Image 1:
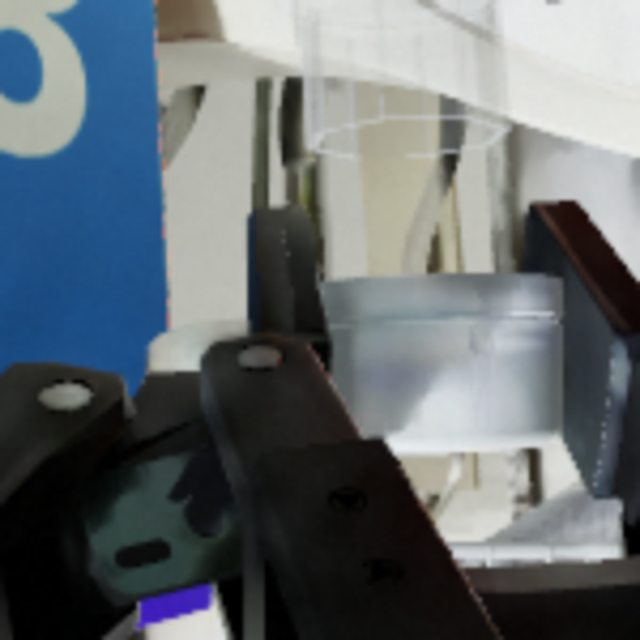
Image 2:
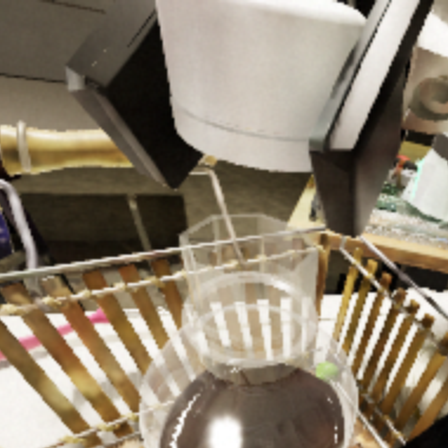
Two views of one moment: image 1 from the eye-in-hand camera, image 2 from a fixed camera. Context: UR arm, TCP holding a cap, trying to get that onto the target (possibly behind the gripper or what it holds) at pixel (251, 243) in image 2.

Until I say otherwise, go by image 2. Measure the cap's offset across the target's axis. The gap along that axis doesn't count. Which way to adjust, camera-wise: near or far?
Near.
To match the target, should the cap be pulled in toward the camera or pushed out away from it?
Pulled in
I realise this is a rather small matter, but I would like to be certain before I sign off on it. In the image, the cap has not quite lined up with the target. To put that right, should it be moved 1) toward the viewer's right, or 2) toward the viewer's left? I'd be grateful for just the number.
2
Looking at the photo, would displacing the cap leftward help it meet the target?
Yes
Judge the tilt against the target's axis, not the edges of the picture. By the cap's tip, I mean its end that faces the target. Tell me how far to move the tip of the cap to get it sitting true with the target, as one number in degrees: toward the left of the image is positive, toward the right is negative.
2°
